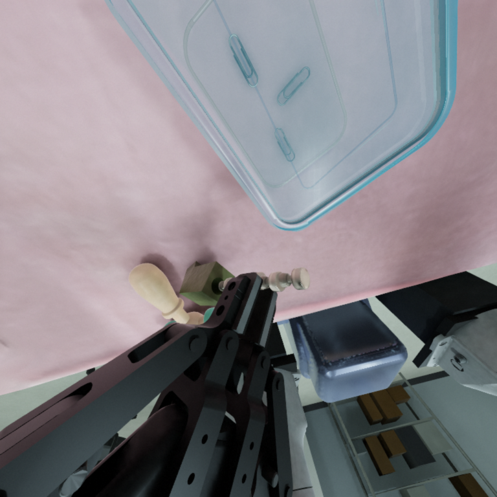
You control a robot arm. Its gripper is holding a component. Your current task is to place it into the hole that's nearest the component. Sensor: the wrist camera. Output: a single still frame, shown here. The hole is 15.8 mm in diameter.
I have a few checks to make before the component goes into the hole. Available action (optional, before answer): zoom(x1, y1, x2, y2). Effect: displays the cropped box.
zoom(180, 230, 280, 330)
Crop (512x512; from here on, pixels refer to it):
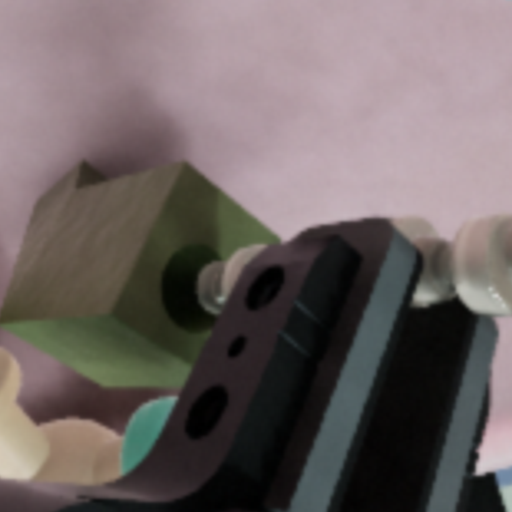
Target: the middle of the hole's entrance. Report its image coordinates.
(197, 287)
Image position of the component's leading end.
(214, 288)
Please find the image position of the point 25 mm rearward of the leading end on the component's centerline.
(306, 279)
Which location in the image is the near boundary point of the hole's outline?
(160, 291)
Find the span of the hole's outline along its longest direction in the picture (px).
89
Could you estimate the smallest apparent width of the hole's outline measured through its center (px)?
70
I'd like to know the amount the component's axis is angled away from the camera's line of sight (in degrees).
35
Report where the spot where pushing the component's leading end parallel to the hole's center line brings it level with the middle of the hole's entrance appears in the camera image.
(205, 289)
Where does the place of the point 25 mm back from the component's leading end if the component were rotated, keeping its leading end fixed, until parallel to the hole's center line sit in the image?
(313, 277)
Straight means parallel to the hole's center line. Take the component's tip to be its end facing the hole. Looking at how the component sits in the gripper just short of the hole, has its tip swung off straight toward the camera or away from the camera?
Its tip has swung 4° away from the camera.
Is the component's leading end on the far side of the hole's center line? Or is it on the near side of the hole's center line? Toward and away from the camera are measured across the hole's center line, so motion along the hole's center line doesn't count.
far side
